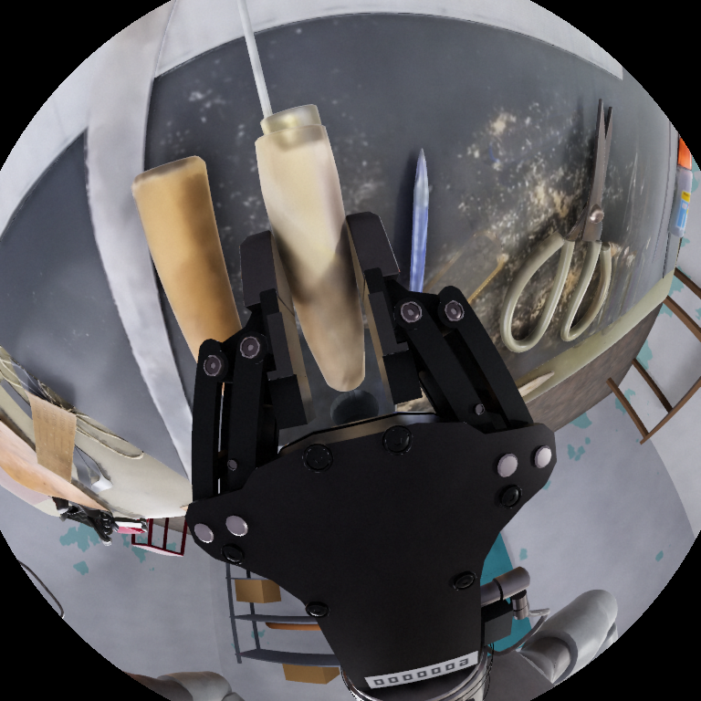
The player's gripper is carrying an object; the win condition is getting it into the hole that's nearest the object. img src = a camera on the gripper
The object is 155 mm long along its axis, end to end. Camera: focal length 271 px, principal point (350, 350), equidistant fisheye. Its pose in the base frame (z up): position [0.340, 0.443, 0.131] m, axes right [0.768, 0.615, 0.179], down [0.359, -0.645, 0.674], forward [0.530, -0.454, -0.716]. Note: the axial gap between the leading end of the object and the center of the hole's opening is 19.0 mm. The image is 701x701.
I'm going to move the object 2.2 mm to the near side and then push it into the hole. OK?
Yes. It's already straight, so go ahead.
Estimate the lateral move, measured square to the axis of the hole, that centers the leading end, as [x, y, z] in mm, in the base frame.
[0.1, 0.2, 2.2]
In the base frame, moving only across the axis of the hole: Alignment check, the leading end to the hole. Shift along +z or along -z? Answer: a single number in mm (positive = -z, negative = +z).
-2.2
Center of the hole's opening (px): (354, 409)
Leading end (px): (346, 379)
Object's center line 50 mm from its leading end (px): (317, 267)
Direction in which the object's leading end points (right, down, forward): [0.16, 0.71, 0.69]
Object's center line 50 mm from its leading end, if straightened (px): (318, 268)
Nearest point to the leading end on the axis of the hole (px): (347, 383)
